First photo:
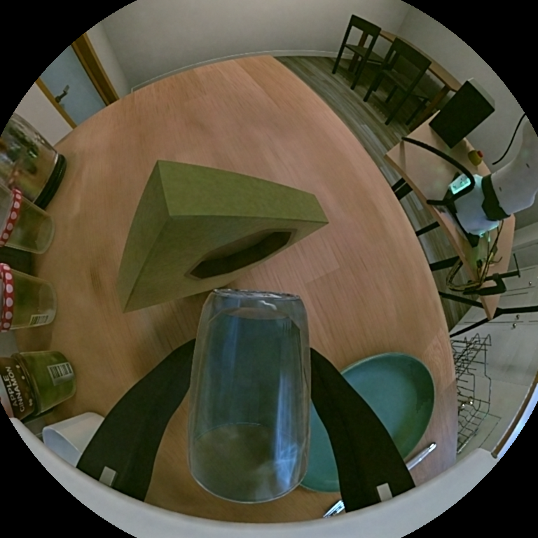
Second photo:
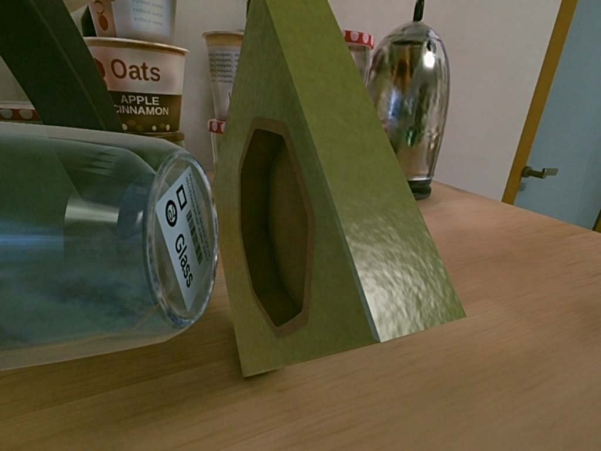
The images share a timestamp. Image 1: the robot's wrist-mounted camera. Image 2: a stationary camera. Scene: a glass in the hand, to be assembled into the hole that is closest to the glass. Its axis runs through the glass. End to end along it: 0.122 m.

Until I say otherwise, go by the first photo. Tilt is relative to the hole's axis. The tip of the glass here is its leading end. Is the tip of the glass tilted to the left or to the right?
The tip is tilted to the right.
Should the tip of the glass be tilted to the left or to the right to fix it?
The tip should be tilted to the left.
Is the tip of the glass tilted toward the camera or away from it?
toward
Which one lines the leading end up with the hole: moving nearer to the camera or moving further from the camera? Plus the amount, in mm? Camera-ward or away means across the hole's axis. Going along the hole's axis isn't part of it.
0.6 mm nearer
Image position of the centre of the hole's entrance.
[242, 257]
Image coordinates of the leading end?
[256, 292]
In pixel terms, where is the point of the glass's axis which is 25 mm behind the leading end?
[253, 337]
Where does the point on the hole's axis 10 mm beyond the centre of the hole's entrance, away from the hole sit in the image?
[249, 273]
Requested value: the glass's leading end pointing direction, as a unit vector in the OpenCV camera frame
[0.07, -1.00, 0.05]
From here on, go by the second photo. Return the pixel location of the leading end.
[194, 236]
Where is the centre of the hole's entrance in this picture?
[265, 227]
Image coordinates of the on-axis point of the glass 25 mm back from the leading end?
[107, 239]
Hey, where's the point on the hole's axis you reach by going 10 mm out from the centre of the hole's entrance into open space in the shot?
[232, 230]
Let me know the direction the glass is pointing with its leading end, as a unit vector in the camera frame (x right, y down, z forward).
[1.00, -0.04, -0.05]
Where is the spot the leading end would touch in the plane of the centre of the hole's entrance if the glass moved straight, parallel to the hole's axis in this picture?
[264, 228]
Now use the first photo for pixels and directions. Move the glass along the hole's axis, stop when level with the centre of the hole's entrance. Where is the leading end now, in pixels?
[241, 257]
